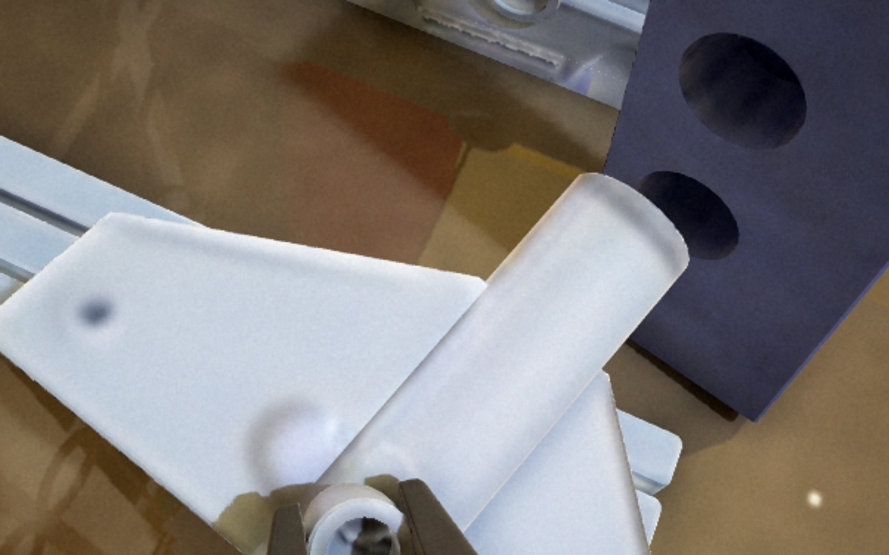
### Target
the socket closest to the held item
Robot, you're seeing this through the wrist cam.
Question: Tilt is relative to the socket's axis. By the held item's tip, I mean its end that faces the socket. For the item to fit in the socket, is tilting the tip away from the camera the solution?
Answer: Yes
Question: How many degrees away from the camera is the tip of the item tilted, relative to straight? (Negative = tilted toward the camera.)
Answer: -13°
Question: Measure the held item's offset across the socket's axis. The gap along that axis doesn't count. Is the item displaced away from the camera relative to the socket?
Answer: Yes
